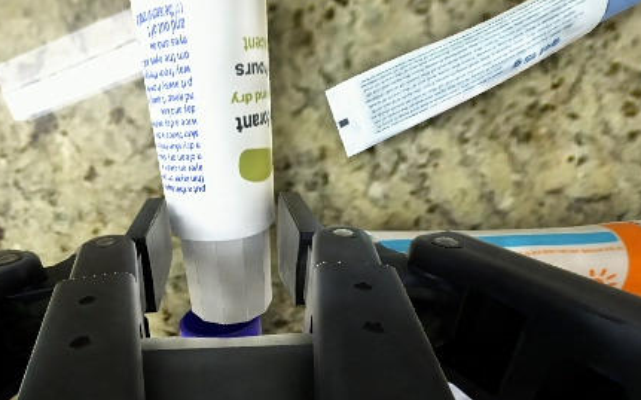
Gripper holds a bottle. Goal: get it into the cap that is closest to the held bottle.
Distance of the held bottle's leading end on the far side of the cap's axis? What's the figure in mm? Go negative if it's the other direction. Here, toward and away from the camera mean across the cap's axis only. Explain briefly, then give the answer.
Leading end at (230, 299), cap at (219, 316)
Gap along the axis ≈ 14.1 mm
Pushed straight in, it lands at (234, 330)
Its miss has a component of 15.5 px nearer to the camera
Scale that way ≈ 1.07 px/mm
Offset = 15.5 / 1.07 = 14.5 mm
=> -14.5

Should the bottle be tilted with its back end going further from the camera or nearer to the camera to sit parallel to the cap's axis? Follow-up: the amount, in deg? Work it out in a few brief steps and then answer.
If it were straight, the bottle would be seen about 66° from end-on
It's seen about 57° from end-on
Its back end leans 66 - 57 = 9° nearer to the camera, so its leading end points further from the camera
=> Further, 9 degrees
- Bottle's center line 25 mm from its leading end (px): (224, 243)
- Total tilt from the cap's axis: 9 degrees
